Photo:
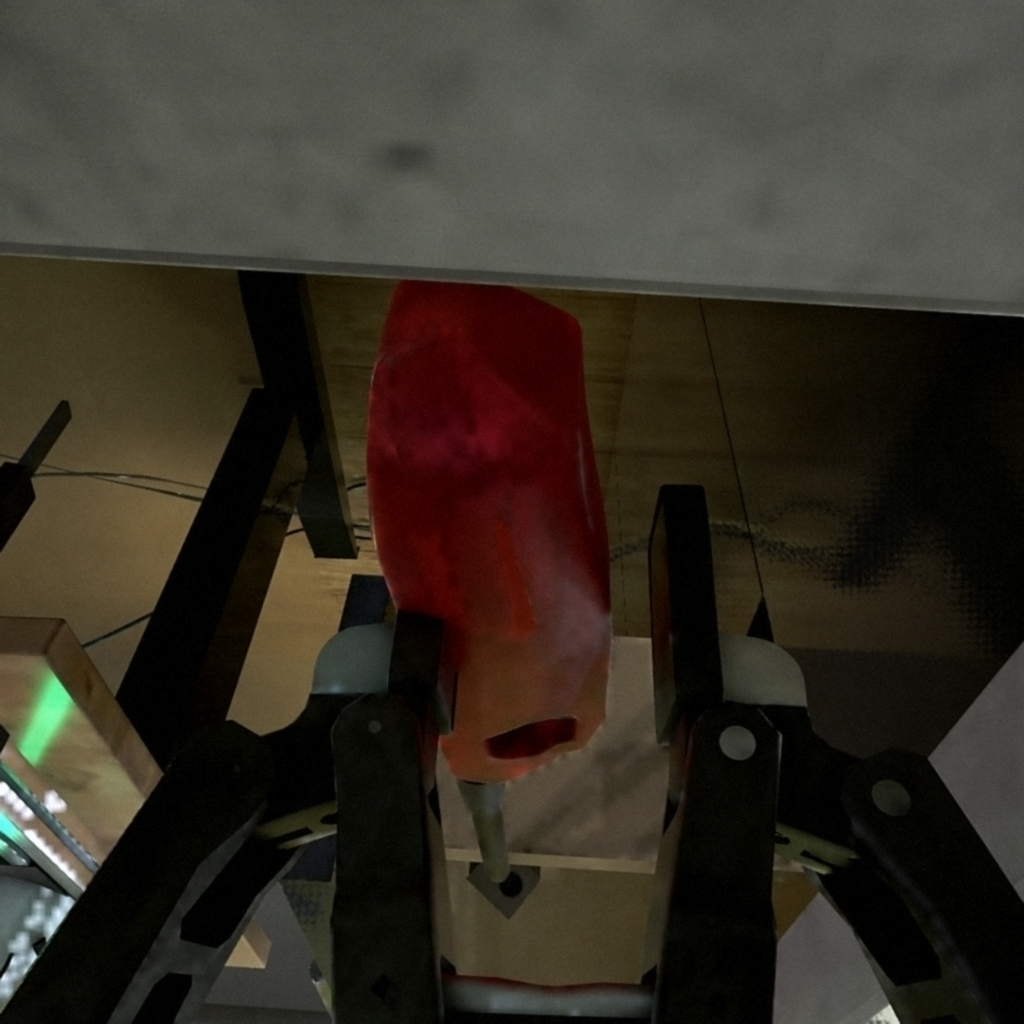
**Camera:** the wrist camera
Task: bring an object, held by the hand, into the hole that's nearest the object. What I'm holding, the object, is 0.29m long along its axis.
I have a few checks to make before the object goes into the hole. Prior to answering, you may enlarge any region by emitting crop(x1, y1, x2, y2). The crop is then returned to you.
crop(460, 810, 560, 910)
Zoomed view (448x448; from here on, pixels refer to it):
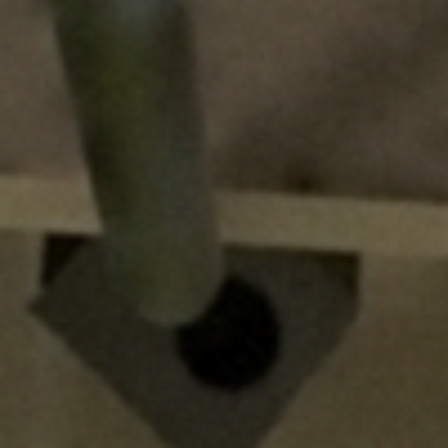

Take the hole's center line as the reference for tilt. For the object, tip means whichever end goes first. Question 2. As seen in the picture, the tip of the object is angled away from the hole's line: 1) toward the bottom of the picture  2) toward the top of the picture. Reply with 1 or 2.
1

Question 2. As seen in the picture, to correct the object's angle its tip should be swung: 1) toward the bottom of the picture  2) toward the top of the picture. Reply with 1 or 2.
2

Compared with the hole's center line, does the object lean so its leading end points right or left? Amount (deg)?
Right, 1°
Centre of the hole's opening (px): (227, 330)
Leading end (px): (167, 266)
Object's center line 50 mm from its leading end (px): (147, 128)
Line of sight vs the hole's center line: 2°
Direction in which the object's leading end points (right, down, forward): [0.02, 0.58, 0.82]

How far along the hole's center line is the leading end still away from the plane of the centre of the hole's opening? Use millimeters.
Can't tell exactly when looking along the axis: probably 142 to 194 mm. A look from the side would help.
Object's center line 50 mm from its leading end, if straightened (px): (157, 228)
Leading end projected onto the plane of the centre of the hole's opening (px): (186, 336)
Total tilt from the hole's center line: 8°
